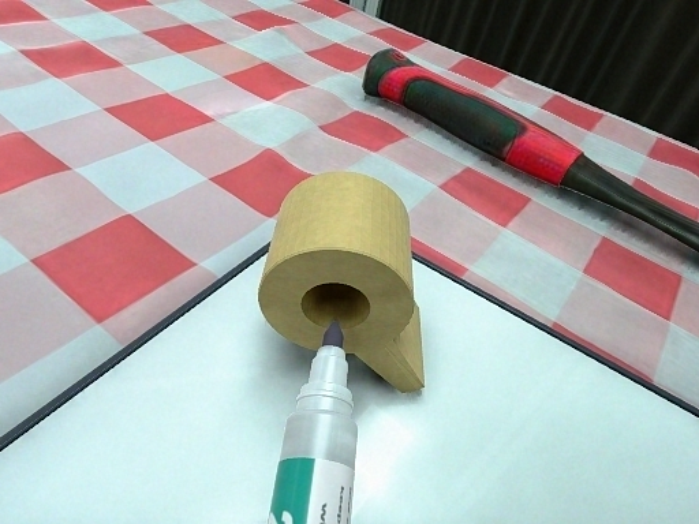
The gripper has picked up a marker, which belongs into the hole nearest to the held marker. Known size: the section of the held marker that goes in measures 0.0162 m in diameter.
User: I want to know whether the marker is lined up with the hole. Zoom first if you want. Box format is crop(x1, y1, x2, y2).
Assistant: crop(180, 194, 510, 524)
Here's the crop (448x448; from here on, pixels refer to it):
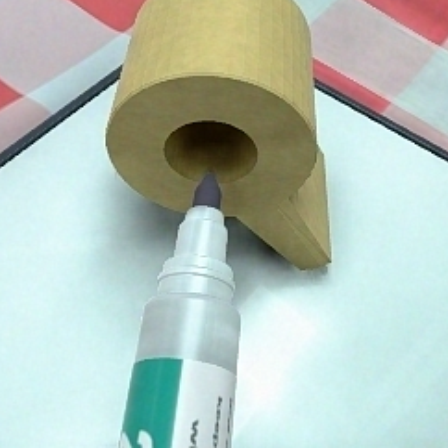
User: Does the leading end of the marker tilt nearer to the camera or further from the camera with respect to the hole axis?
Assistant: Nearer
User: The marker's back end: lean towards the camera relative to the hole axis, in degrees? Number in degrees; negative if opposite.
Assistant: -10
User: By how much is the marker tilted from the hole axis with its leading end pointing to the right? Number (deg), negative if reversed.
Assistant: 2
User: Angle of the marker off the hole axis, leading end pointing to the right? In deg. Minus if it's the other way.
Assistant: 2
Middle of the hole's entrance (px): (210, 154)
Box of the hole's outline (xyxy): [163, 120, 258, 184]
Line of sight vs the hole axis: 48°
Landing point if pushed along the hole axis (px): (212, 154)
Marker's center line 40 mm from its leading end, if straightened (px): (189, 386)
